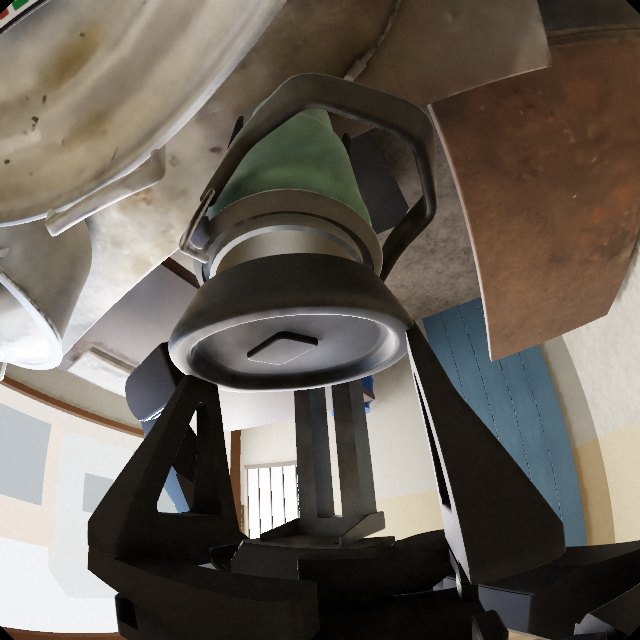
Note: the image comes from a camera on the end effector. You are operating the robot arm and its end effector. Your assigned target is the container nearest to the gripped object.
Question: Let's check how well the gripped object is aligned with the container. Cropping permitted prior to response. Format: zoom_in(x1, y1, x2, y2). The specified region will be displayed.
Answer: zoom_in(150, 140, 440, 430)
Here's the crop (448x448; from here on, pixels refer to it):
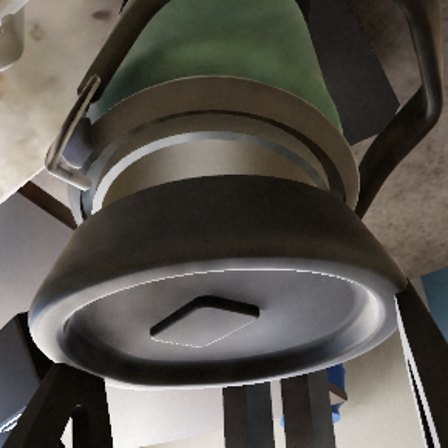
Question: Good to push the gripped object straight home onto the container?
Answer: No. Swing the gripped object's back end 3° to the left and 7° toward the viewer, pivoting on its leading end. Shift the gripped object 7 mm away from the viewer. Then push it straight on.
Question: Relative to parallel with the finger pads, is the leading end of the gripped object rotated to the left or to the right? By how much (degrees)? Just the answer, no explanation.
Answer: 0°
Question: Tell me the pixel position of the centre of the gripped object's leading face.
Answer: [211, 271]
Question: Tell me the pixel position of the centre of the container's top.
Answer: [212, 227]
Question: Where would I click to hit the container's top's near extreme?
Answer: [213, 131]
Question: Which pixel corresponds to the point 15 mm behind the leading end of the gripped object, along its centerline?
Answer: [216, 328]
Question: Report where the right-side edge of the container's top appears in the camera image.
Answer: [332, 228]
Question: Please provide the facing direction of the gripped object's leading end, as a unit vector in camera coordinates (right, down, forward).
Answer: [-0.11, -0.89, 0.43]
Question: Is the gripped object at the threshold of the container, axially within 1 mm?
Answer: No
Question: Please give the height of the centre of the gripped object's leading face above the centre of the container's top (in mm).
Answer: 20 mm
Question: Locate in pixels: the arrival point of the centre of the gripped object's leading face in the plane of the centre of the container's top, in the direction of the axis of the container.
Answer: [211, 211]
